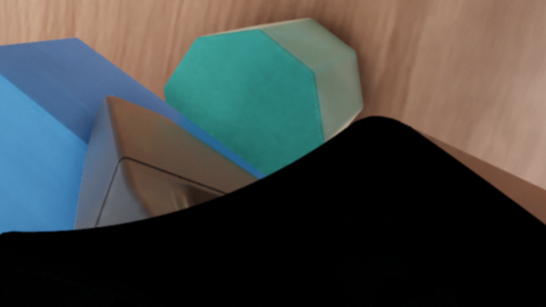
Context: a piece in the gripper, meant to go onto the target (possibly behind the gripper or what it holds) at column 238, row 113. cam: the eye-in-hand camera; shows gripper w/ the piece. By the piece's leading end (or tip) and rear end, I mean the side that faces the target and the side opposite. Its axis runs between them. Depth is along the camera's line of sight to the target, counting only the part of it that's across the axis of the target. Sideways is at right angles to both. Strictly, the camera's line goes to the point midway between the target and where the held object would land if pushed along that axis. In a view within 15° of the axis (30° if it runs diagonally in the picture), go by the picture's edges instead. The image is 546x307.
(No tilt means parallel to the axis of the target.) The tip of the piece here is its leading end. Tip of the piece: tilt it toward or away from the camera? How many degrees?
Toward, 3°

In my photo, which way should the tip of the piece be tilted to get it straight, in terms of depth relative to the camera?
Toward the camera

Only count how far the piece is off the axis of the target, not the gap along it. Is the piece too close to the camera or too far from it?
Too far

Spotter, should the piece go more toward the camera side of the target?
Yes

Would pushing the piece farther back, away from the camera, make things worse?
Yes

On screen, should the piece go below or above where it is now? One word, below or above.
above
